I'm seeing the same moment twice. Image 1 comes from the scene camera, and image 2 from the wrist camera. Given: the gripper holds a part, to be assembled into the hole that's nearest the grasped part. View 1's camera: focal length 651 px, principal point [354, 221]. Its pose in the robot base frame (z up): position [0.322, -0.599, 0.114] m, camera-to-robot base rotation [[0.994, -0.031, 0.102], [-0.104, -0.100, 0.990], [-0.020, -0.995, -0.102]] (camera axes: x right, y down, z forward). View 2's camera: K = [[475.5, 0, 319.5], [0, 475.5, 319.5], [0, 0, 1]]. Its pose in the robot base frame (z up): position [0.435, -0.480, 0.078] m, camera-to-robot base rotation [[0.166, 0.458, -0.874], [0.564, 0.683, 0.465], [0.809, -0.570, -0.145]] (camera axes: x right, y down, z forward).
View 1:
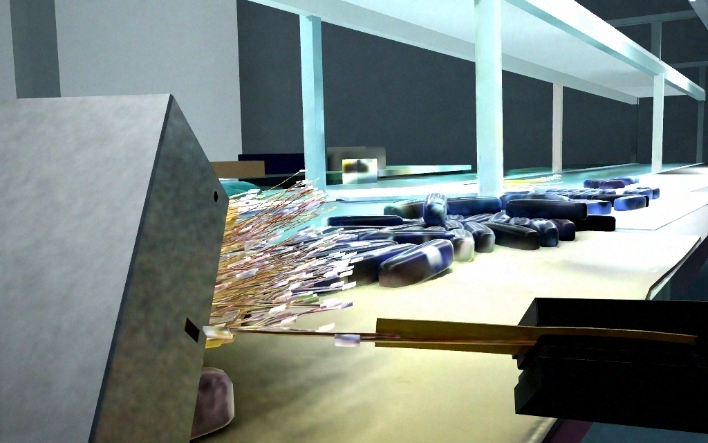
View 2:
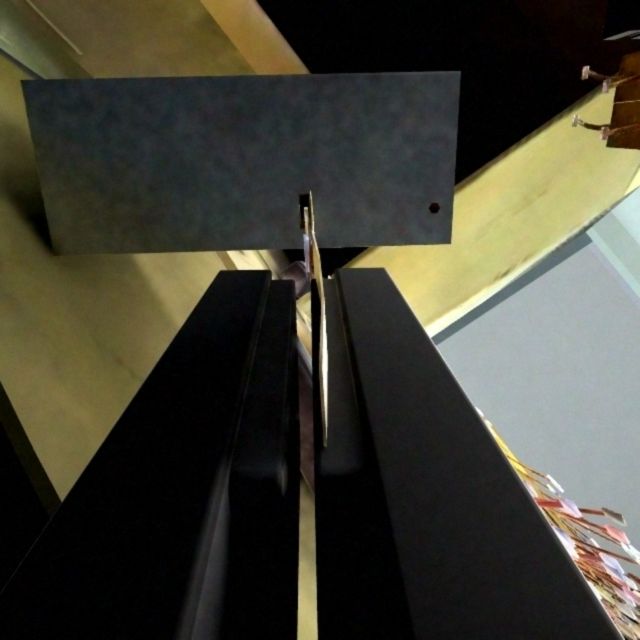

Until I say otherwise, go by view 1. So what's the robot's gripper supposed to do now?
Tilt the part's tail end 4.6° to the near side, pivoting on its leading end. Move the part 2.0 mm to the near side. Then slide it straight in.

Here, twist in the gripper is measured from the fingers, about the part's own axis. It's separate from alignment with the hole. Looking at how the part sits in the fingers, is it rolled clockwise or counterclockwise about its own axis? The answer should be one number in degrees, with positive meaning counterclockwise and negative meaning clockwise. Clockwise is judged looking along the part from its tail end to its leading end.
2.3
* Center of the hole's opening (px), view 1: [192, 330]
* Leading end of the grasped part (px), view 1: [205, 332]
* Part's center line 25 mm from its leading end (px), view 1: [305, 335]
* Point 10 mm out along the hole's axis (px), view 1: [231, 330]
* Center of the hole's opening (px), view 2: [305, 211]
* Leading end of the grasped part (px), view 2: [306, 219]
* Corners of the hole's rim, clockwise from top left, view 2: [299, 195], [310, 195], [311, 227], [300, 227]
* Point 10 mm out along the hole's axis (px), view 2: [305, 214]
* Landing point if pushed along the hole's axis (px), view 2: [306, 218]
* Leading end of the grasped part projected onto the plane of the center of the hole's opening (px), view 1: [195, 331]
